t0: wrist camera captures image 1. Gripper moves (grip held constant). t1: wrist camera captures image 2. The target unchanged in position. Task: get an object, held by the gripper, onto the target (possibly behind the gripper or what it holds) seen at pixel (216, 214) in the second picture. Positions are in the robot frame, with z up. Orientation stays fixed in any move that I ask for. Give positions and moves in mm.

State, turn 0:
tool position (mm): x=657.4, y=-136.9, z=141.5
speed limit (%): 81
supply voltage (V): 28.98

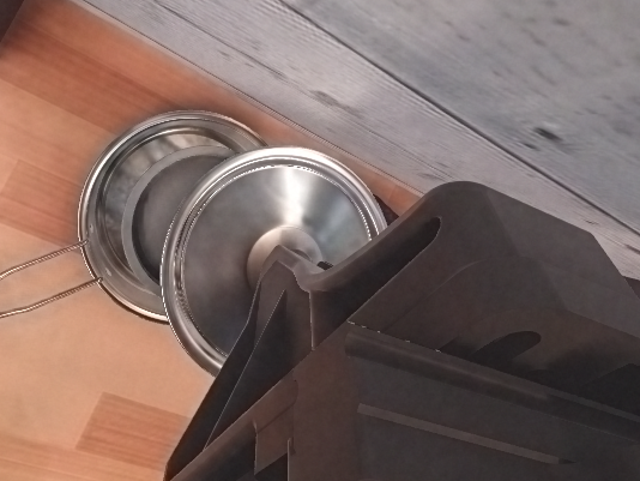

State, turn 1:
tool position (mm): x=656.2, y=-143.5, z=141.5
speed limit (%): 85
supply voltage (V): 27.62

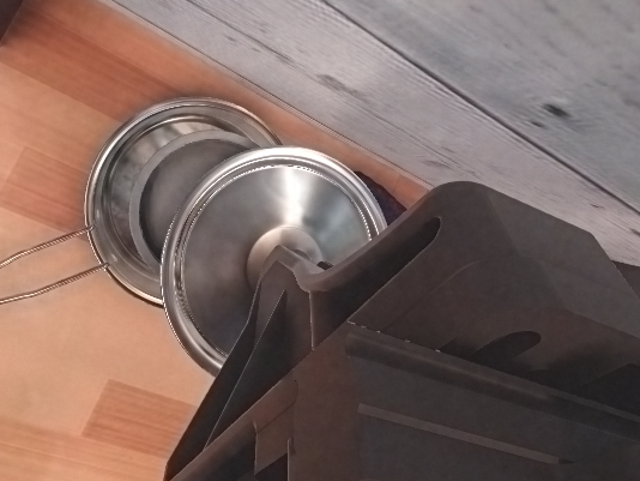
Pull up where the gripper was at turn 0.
x=657.4, y=-136.9, z=141.5
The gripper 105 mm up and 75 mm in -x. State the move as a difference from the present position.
x=-75.0, y=0.0, z=105.0
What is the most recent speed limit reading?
85%
